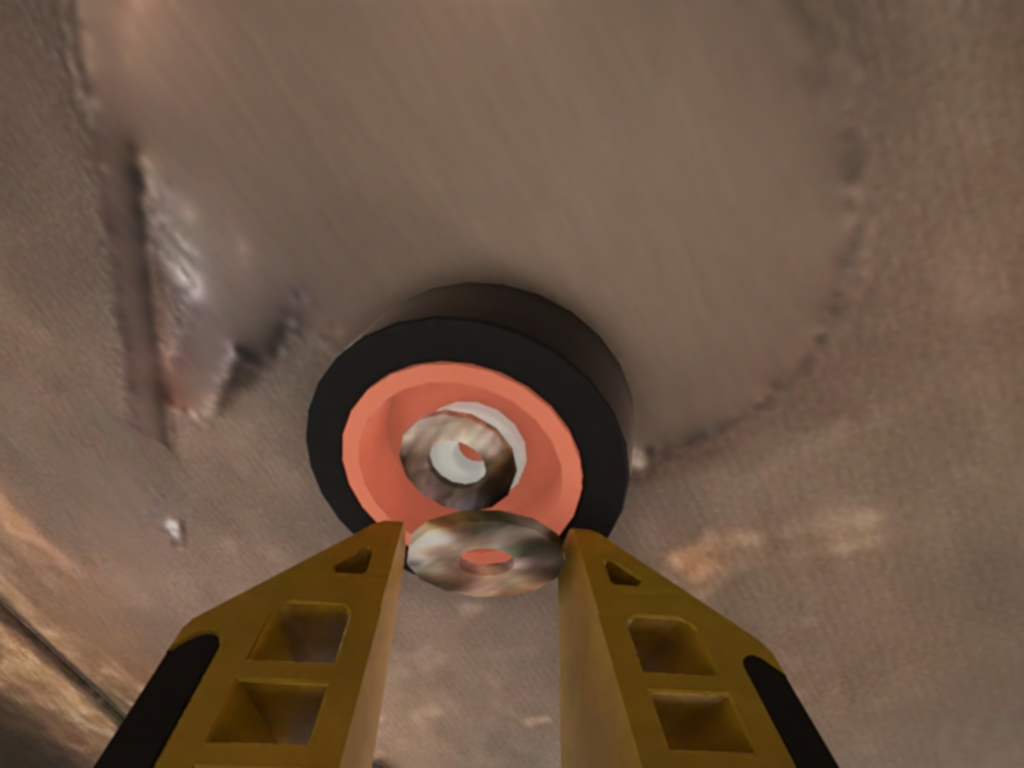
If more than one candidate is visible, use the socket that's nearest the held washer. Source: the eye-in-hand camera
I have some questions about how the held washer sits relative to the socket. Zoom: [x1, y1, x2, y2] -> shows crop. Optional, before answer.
[230, 220, 760, 750]
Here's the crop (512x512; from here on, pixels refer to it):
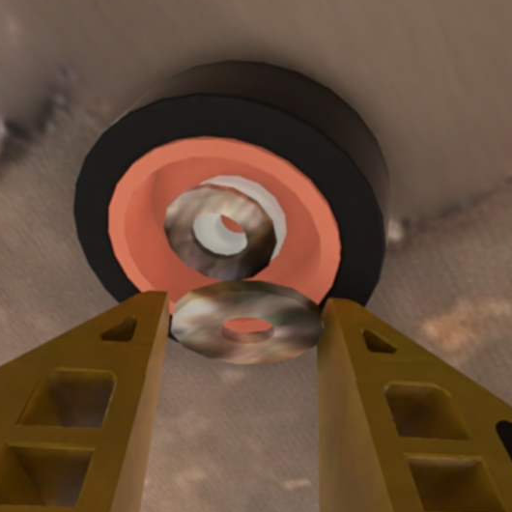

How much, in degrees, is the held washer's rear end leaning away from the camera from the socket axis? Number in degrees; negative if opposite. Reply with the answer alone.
11

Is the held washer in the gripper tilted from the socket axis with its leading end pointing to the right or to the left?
left

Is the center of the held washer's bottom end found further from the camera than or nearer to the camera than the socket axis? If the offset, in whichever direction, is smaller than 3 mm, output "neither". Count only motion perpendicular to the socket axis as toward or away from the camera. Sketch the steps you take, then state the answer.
Leading end at (247,320), socket at (218,245)
Gap along the axis ≈ 11.9 mm
Pushed straight in, it lands at (262,280)
Its miss has a component of 14.7 px further from the camera
Scale that way ≈ 3.44 px/mm
Offset = 14.7 / 3.44 = 4.3 mm
=> further

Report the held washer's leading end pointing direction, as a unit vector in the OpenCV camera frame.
[0.00, -0.71, 0.70]

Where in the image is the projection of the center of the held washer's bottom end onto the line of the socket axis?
(199,282)
